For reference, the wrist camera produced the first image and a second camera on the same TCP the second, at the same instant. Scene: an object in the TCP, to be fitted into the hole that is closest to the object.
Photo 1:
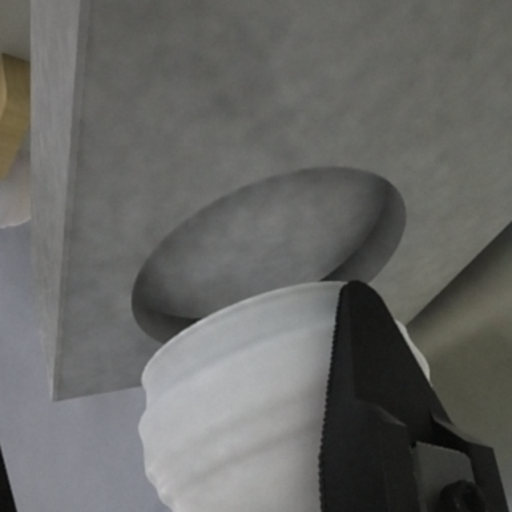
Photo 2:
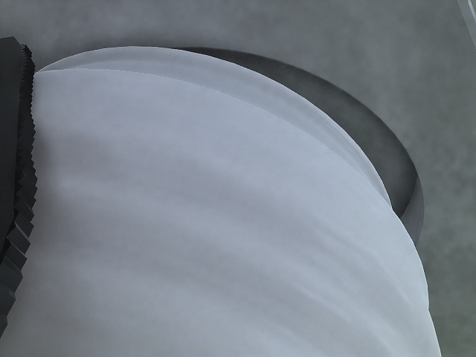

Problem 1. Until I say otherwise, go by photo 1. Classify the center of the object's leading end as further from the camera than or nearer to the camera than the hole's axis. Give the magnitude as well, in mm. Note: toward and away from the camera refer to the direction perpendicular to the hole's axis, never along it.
further, 6.6 mm
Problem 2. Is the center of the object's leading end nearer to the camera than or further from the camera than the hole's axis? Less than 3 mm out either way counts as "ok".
further
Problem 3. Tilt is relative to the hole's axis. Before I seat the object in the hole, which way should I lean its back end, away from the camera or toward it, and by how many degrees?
Toward the camera, by 4 degrees.
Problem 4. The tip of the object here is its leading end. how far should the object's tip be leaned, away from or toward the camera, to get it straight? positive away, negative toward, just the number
+4°
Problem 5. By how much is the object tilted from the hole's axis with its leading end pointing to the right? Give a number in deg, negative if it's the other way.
1
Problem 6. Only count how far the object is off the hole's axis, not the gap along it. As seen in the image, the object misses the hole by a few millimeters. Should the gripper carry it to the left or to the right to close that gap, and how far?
To the right, 9.0 mm
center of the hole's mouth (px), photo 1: (276, 276)
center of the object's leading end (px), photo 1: (261, 345)
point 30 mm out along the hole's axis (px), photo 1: (330, 396)
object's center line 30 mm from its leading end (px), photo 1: (311, 474)
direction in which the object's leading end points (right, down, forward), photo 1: [-0.36, -0.86, 0.36]
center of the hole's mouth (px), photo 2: (220, 218)
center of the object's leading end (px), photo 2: (186, 226)
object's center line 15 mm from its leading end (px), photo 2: (149, 322)
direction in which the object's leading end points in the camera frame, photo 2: [0.20, -0.66, 0.72]
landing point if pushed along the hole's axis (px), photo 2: (202, 169)
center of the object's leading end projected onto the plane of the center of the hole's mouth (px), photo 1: (244, 304)
